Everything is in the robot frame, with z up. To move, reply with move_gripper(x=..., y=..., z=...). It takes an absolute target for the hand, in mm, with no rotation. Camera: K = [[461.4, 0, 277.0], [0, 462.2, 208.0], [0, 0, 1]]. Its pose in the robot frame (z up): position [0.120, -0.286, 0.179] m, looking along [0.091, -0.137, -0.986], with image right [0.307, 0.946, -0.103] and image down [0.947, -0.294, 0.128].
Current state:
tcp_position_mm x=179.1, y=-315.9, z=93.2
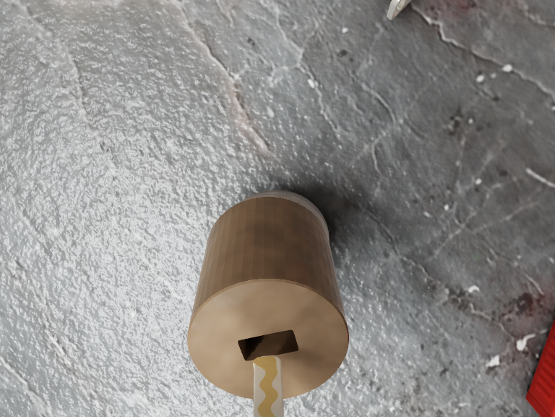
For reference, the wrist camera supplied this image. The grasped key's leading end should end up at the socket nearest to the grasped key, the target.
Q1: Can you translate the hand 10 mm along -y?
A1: move_gripper(x=179.1, y=-325.9, z=93.2)
